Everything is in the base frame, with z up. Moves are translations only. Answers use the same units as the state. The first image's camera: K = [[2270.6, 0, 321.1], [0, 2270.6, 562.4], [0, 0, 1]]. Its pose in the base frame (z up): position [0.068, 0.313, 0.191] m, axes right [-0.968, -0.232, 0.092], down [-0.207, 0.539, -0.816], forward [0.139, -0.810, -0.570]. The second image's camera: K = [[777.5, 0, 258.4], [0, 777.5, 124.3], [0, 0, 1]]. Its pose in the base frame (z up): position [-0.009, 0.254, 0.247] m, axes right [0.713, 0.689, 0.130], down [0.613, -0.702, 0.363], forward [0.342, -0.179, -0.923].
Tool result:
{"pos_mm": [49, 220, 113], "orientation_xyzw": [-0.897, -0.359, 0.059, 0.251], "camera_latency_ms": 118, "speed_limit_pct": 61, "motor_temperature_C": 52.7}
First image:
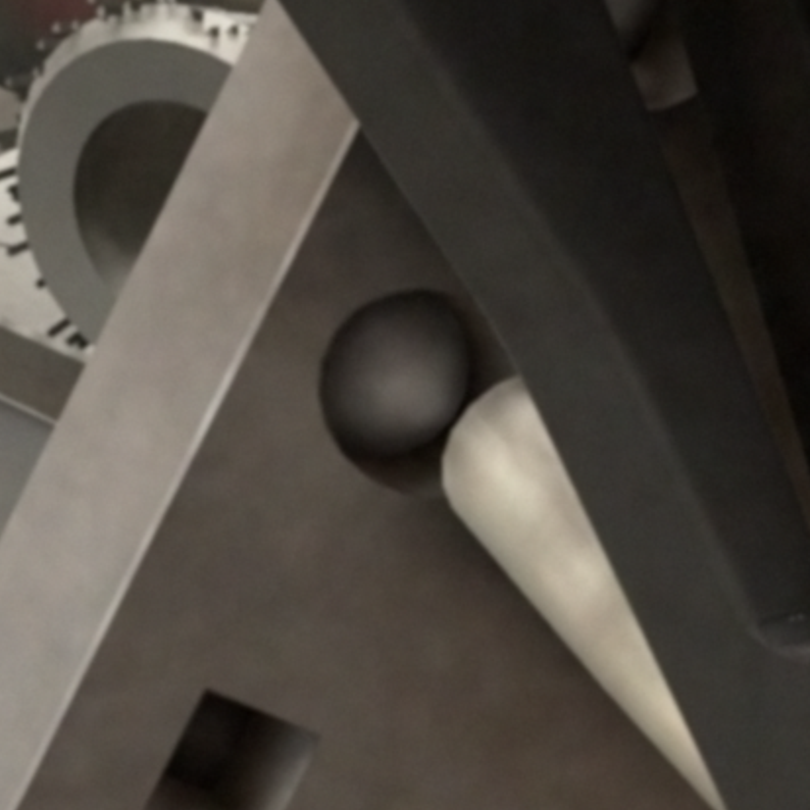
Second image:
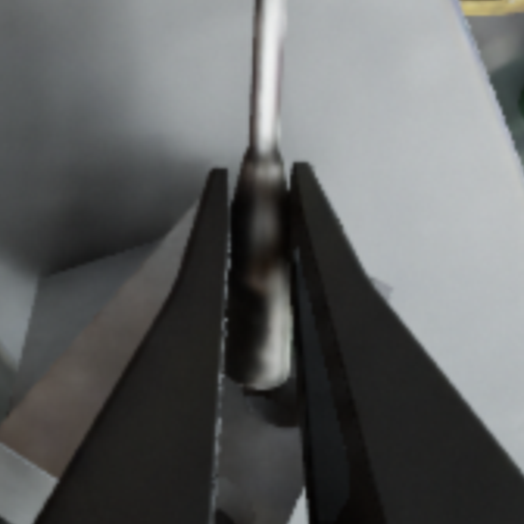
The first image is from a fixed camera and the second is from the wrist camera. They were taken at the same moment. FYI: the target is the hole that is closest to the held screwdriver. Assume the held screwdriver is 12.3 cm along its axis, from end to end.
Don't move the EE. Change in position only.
[0, 0, 0]

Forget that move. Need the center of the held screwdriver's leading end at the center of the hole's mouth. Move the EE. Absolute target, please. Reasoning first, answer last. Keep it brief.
Now at [49, 220, 113]
Move by [7, -1, 2]
x: 49 + 7 = 56
y: 220 - 1 = 219
z: 113 + 2 = 115
Final answer: [56, 219, 115]
